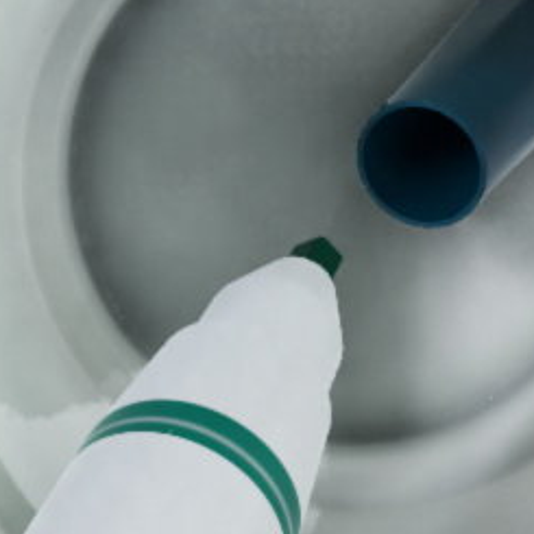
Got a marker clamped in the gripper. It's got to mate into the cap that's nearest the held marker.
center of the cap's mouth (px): (420, 165)
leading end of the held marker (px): (315, 249)
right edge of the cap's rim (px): (480, 176)
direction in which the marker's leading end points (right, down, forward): [0.34, -0.48, 0.81]
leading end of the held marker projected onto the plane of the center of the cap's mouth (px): (424, 138)

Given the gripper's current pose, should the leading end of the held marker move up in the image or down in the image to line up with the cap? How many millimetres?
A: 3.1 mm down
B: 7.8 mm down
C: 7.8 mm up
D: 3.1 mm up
A

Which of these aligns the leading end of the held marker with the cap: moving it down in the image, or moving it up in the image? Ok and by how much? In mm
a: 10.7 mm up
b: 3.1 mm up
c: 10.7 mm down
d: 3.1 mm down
d

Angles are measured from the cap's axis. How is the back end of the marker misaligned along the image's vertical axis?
Tilted down

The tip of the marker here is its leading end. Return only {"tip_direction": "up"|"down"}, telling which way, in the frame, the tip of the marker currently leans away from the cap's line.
{"tip_direction": "up"}

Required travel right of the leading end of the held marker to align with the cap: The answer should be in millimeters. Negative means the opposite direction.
-0.2

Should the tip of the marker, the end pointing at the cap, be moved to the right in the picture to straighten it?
Yes

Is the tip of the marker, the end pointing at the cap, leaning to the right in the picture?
No
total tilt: 9.0°
